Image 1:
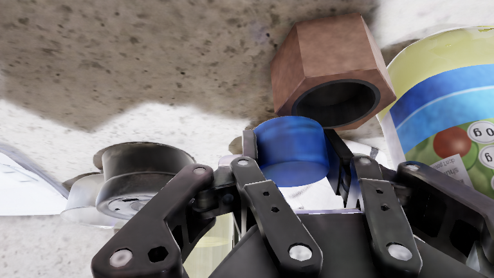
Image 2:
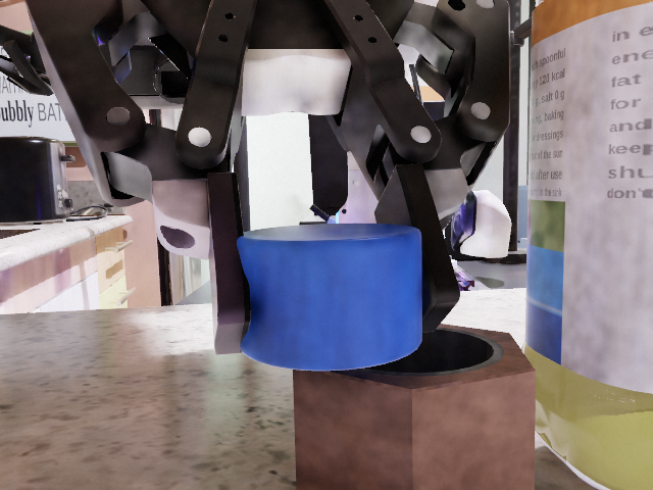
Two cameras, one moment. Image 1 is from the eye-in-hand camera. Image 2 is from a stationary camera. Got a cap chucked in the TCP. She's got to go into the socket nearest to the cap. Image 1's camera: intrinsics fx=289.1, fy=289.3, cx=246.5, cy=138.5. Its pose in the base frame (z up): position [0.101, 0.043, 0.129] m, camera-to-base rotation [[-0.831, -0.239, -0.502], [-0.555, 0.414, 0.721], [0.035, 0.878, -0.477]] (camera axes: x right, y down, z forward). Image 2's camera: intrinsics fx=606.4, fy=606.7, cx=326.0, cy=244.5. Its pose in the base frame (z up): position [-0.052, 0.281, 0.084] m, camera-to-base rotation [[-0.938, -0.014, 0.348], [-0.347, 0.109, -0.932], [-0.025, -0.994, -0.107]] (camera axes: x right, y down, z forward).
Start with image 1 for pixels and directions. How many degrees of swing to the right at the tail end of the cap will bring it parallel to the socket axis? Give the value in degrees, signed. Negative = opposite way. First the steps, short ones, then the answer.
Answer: Leading end at (286, 134)
20 mm back along its center line: (289, 165)
If it were straight, that would be at (290, 165)
The difference has a component of 0.5 px to the left
At about 1.8 px/mm, that's 0.5 / 1.8 = 0.3 mm
Its tail end leans asin(0.3 / 20) = 1° that way, so its leading end points to the right
Answer: 1
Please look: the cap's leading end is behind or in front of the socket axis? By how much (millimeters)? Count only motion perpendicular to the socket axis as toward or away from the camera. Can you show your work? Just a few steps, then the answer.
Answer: Image 1: leading end at (286, 134), socket at (334, 107)
Image 2: leading end at (330, 343), socket at (410, 347)
Let g be the gap along the axis, d the offset away from image 1's camera, and s the offset to the right in image 1
s ≈ -28.9 mm
In image 1 it looks 9.1 mm out along the axis: 0.84 g + 0.53 d + 0.05 s = 9.1
In image 2 it looks 0.7 mm out along the axis: 0.96 g - 0.22 d + 0.16 s = 0.7
Solving: g = 7.4 mm, d = 8.1 mm
Answer: 8.1 mm behind
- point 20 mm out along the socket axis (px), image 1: (341, 138)
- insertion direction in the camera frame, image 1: [-0.04, -0.88, 0.48]
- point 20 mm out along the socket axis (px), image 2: (409, 273)
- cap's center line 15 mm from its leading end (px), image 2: (328, 279)
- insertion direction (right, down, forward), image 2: [0.02, 0.99, 0.11]
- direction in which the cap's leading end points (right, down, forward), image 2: [0.03, 0.99, 0.12]
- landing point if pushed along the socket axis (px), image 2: (331, 374)
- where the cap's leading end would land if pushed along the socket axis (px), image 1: (285, 123)
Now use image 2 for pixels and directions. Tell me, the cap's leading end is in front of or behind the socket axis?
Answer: in front
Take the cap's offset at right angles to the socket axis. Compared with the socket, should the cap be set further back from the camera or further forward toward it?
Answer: Further back
